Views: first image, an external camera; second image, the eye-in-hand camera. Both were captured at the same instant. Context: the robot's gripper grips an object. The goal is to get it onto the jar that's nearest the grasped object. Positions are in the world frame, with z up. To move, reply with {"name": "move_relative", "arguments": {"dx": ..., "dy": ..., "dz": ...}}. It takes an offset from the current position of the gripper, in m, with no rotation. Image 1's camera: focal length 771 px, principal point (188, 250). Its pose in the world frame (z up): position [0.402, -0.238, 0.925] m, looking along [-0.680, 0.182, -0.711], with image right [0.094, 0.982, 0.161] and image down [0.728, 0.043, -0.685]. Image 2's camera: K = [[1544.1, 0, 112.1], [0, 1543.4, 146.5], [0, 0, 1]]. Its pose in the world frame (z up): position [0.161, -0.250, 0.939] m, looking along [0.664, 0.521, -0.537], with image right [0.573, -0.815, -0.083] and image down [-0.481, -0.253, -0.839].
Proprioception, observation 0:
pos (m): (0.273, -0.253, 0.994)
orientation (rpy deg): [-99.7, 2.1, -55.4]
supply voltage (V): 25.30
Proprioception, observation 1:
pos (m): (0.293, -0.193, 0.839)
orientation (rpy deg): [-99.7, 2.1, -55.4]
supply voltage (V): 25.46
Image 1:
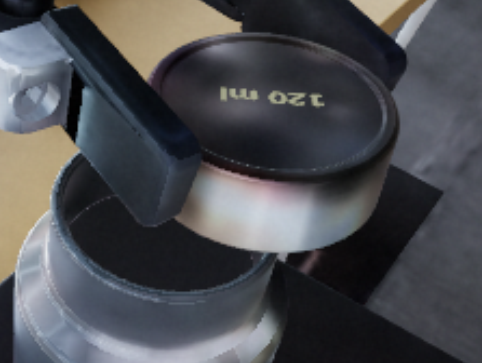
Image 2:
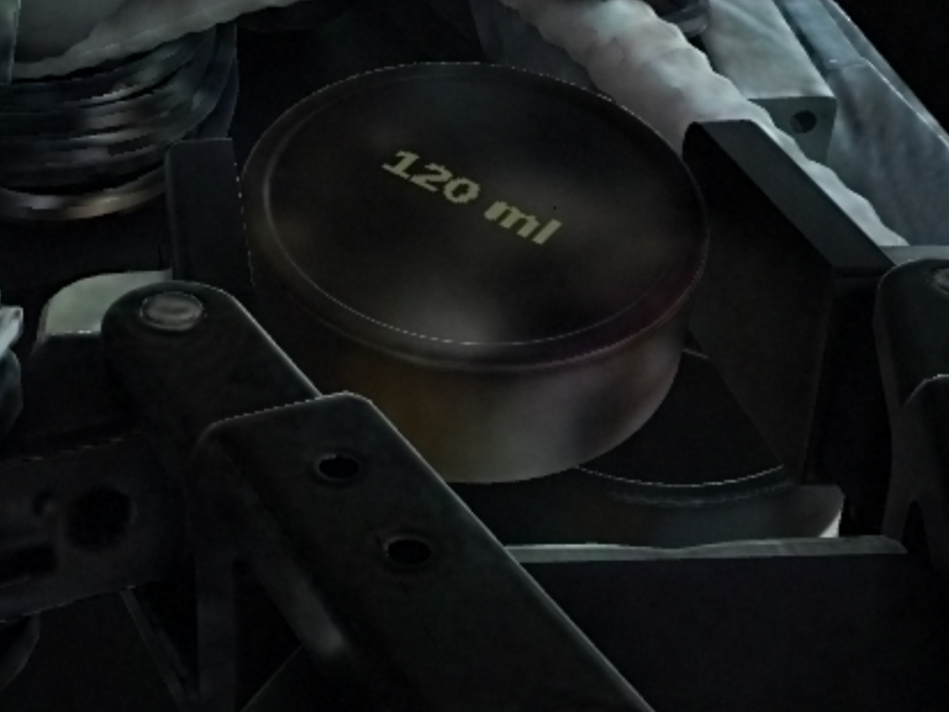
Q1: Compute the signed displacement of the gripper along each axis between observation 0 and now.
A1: (0.020, 0.060, -0.155)
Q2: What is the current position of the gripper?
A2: (0.293, -0.193, 0.839)
